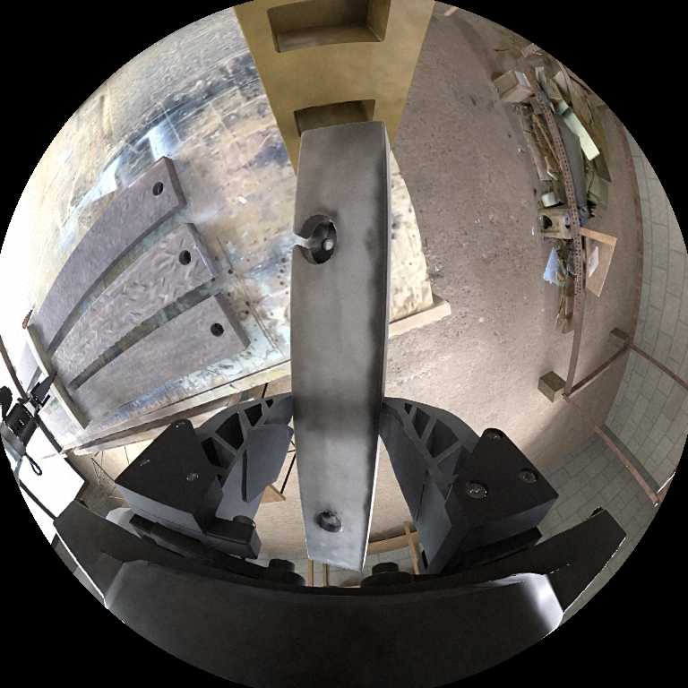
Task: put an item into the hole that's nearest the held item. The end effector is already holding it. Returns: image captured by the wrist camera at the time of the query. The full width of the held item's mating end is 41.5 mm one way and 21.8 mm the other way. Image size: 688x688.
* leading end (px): (346, 134)
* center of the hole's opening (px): (335, 117)
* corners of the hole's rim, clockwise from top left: (291, 110), (375, 99), (371, 126), (299, 137)
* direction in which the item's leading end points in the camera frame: [0.02, -0.98, -0.18]

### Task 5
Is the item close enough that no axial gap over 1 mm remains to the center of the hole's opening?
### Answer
no
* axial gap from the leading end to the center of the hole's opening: 19.4 mm
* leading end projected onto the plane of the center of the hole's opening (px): (338, 112)
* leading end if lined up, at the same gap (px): (342, 140)
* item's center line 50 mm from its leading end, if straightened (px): (370, 215)

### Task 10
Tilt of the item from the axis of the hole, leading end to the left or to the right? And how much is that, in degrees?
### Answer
right, 14.1°

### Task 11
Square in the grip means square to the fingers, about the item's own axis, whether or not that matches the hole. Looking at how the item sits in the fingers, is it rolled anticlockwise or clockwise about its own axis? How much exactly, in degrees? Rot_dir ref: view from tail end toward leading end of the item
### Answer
anticlockwise, 16.4°

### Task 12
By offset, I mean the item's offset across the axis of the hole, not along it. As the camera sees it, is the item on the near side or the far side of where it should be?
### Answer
the near side

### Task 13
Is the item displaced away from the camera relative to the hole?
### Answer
No

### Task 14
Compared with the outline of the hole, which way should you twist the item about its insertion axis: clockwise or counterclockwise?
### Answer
Twist it clockwise.

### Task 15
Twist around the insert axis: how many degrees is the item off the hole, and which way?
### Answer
16.6°, counterclockwise

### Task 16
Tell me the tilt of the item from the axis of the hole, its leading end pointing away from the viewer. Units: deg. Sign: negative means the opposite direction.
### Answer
-1.3

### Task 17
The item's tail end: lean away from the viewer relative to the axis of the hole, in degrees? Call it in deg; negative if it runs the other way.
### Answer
1.3
